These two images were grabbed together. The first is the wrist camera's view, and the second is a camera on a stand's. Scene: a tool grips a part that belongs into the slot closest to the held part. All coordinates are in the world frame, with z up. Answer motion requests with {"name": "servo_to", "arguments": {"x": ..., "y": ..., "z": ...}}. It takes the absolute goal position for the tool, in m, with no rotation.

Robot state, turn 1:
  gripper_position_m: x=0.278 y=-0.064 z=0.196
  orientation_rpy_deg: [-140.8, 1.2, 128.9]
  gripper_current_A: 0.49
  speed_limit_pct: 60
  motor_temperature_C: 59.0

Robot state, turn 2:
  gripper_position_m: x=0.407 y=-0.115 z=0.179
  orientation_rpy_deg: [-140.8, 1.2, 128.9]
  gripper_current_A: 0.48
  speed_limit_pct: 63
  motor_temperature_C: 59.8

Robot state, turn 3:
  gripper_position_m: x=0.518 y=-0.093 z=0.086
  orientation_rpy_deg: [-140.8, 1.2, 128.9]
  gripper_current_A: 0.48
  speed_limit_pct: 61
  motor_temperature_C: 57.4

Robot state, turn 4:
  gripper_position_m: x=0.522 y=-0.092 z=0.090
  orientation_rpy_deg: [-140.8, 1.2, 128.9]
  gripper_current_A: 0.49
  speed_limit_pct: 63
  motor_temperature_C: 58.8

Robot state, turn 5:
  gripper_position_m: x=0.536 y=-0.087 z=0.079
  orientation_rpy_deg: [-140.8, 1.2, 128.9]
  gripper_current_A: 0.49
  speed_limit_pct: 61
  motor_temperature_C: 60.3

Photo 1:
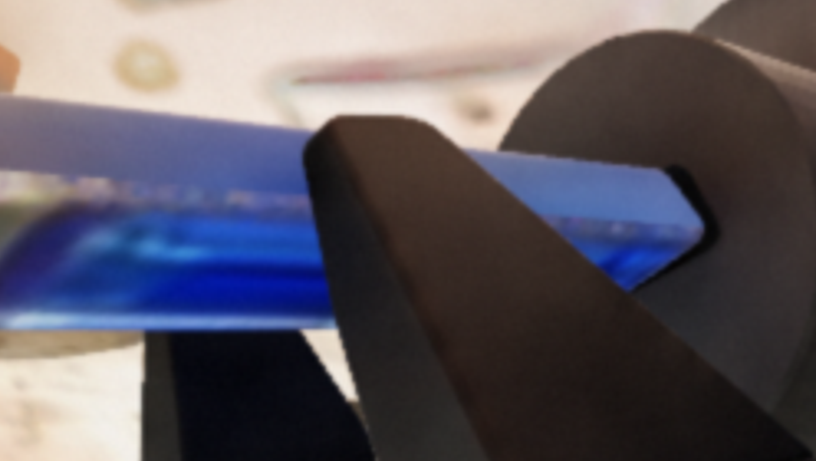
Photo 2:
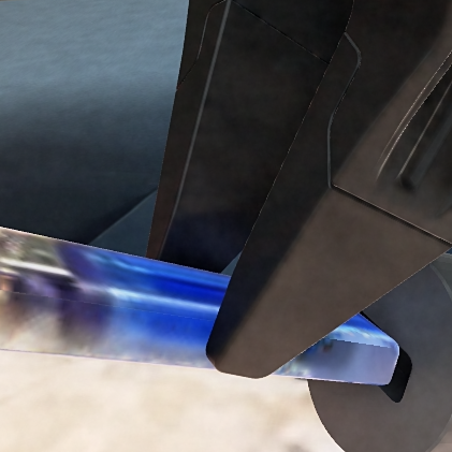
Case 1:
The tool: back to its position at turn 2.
{"name": "servo_to", "arguments": {"x": 0.407, "y": -0.115, "z": 0.179}}
